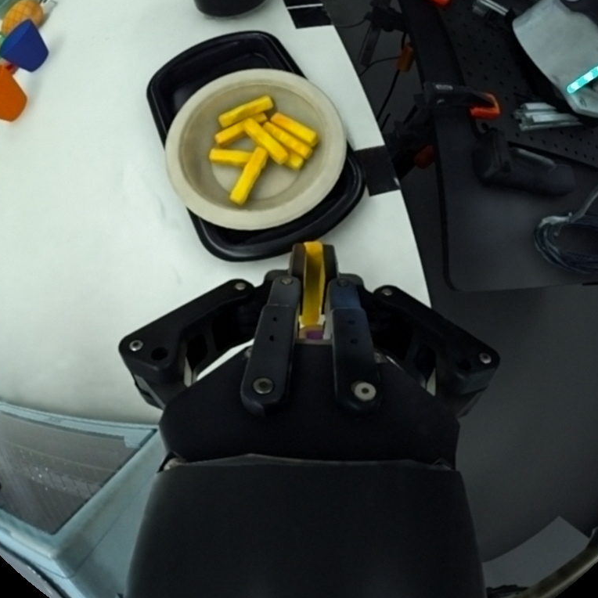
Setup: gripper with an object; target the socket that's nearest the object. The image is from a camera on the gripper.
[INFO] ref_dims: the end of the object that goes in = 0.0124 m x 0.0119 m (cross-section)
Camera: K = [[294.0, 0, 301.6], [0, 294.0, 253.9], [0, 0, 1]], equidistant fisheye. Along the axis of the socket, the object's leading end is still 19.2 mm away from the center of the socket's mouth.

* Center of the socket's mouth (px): (317, 338)
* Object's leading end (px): (308, 320)
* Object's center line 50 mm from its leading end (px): (313, 250)
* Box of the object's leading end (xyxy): [297, 314, 318, 327]
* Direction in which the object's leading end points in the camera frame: [-0.05, 0.88, 0.47]
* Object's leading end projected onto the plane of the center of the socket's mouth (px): (305, 342)
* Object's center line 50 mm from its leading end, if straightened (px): (314, 250)

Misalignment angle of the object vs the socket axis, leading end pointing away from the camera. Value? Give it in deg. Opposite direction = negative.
0

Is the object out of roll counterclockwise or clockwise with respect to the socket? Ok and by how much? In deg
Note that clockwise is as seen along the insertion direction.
Counterclockwise, 11°

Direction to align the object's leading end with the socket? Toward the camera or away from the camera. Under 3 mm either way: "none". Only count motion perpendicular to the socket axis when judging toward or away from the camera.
Away

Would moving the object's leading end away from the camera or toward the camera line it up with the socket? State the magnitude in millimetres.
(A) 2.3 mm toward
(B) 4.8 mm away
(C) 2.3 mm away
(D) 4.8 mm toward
B

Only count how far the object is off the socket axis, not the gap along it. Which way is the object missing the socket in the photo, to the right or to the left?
It's missing it to the left.

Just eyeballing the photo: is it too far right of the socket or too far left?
It's too far left.

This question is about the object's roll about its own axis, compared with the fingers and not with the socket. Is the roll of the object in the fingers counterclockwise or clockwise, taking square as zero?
Counterclockwise
